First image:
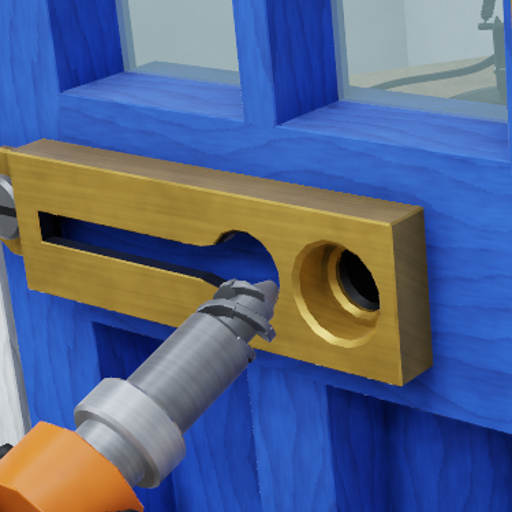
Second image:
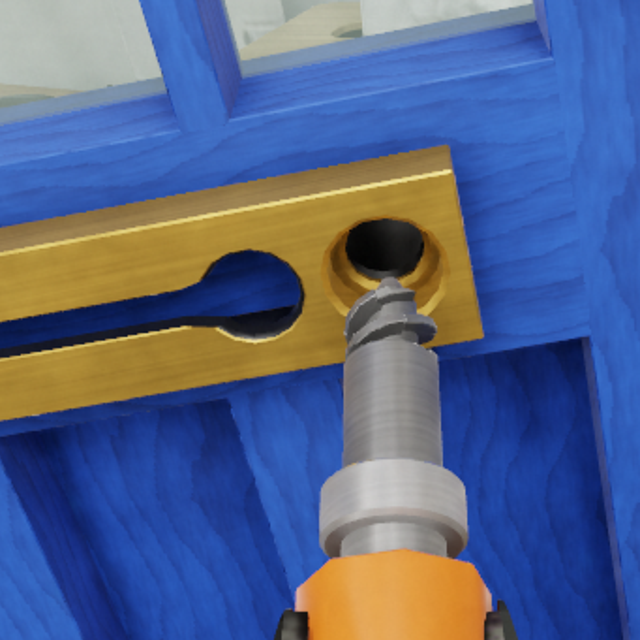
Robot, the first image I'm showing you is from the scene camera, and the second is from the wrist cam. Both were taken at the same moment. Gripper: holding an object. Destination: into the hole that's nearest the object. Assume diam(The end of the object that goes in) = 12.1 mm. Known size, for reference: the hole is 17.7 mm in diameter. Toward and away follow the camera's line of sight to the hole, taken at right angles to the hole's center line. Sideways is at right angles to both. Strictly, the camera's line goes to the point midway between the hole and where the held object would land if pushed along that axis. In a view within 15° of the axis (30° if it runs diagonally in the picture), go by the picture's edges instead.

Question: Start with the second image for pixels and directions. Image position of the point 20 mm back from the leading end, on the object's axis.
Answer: (391, 408)
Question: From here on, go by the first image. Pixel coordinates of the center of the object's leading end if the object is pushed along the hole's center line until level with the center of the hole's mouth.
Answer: (343, 248)
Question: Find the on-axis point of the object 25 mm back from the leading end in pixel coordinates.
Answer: (172, 389)
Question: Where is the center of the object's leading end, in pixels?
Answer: (274, 284)
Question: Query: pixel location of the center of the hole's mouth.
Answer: (336, 293)
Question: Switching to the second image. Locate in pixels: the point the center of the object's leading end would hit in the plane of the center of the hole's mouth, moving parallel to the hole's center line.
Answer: (388, 219)
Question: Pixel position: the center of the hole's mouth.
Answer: (385, 272)
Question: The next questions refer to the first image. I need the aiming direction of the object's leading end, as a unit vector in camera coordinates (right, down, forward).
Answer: [0.58, -0.62, 0.53]
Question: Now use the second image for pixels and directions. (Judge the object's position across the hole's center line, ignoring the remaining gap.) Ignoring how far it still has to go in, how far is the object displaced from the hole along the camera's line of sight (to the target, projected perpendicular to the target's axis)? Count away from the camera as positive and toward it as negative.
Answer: -9.1 mm
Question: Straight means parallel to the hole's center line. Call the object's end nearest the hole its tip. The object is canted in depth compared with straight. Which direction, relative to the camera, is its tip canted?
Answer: Toward the camera
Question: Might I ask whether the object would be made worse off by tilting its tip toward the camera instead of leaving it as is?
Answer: Yes
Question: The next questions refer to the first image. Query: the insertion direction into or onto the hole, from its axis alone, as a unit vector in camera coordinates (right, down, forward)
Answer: [0.58, -0.31, 0.75]
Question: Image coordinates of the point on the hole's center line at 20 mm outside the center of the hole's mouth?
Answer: (261, 335)
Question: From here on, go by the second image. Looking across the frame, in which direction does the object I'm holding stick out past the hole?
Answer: To the right.
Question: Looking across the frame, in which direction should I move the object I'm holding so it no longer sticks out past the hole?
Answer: To the left.
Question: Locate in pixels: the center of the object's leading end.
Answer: (389, 280)
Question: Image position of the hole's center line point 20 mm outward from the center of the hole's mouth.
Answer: (386, 344)
